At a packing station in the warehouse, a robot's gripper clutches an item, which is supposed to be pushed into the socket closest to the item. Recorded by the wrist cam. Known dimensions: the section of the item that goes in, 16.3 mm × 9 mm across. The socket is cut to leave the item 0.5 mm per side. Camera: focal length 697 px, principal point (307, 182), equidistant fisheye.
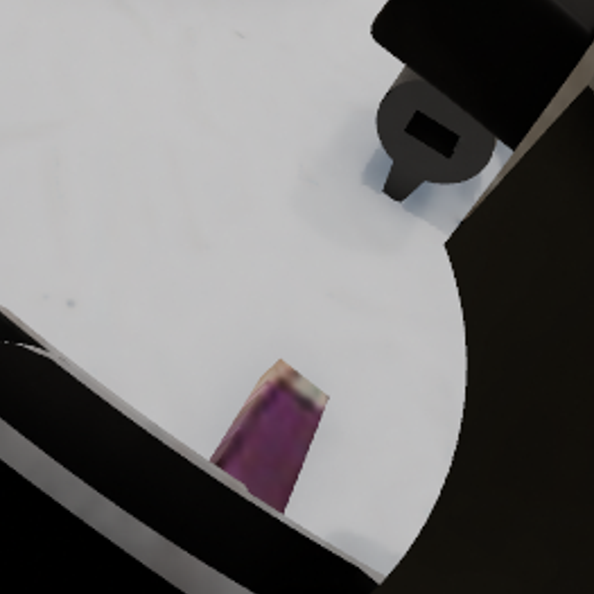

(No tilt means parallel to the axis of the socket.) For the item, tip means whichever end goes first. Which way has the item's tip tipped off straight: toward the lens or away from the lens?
Away from the lens, by 12°.
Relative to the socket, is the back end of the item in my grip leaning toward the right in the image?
Yes
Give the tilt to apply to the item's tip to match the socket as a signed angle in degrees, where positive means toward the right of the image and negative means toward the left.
+2°
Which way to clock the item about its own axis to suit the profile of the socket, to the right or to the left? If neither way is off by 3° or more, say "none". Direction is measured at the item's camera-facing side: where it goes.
left
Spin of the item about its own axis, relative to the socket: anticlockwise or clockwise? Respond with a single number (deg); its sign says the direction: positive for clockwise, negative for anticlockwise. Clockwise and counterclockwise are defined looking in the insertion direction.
8
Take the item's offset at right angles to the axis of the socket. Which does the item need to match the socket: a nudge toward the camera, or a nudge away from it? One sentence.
It needs a nudge toward the camera.
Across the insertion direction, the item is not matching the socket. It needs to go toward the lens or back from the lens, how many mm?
Toward the lens, 3.1 mm.
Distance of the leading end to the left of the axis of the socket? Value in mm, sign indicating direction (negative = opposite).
0.2
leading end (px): (295, 385)
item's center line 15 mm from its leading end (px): (270, 433)
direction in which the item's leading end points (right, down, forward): [0.32, -0.46, 0.83]
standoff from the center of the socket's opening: 98.8 mm
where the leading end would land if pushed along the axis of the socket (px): (429, 141)
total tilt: 12°
